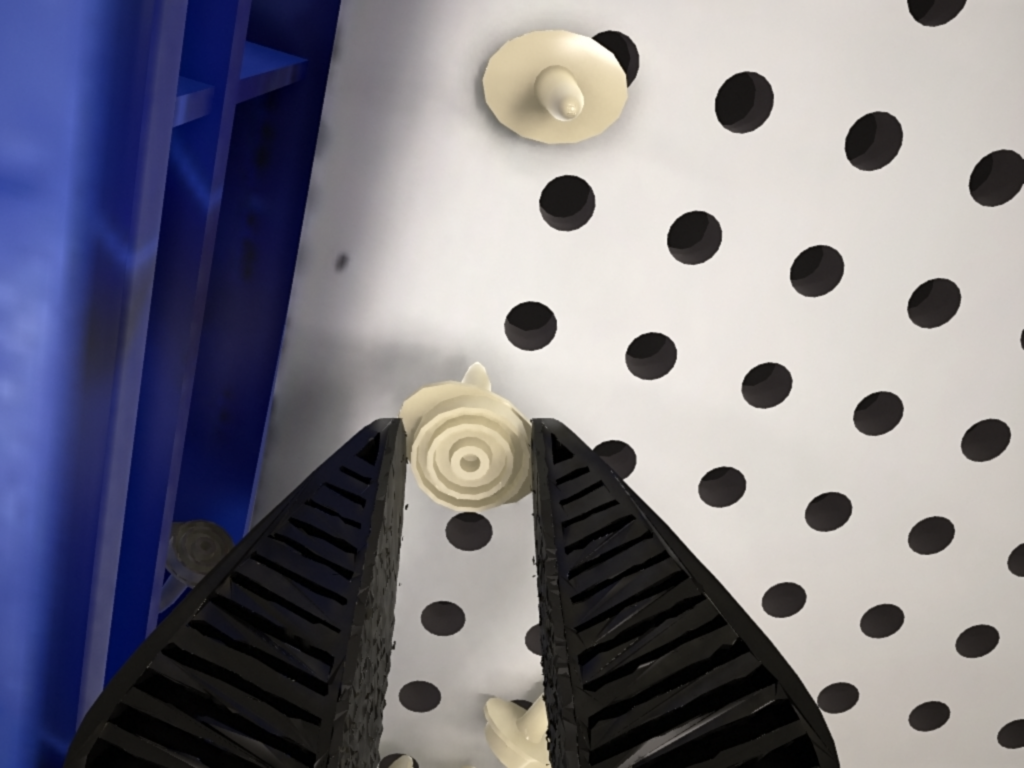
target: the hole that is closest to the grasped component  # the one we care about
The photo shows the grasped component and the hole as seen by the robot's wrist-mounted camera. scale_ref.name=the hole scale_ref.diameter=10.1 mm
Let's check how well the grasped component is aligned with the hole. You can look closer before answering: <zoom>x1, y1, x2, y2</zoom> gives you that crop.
<zoom>400, 210, 660, 470</zoom>
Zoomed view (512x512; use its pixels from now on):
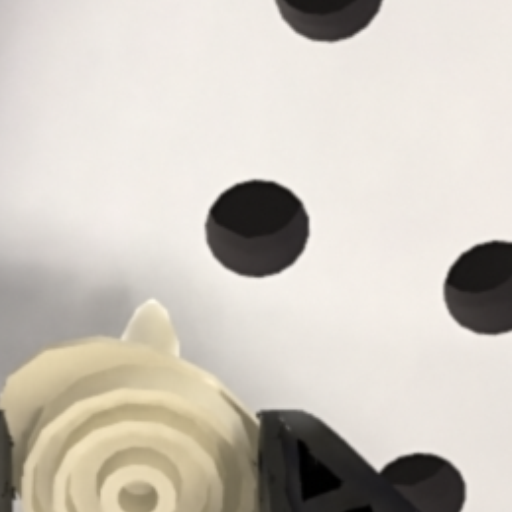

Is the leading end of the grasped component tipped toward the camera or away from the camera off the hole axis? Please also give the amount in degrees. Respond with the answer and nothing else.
1 degree away

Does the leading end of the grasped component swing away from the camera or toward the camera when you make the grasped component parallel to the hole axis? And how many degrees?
1 degree toward

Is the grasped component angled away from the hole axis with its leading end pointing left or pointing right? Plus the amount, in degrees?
0 degrees

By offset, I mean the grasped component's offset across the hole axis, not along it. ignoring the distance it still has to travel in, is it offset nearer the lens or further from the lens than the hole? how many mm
further from the lens, 3.2 mm

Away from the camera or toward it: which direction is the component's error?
Away from the camera.
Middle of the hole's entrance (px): (257, 229)
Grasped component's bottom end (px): (152, 298)
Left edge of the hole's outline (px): (204, 230)
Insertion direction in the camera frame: [-0.02, -0.42, 0.91]
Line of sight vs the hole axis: 21 degrees
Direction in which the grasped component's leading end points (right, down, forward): [-0.01, -0.40, 0.92]
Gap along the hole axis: 9.0 mm
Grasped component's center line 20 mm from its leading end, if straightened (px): (147, 393)
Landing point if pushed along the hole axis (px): (154, 262)
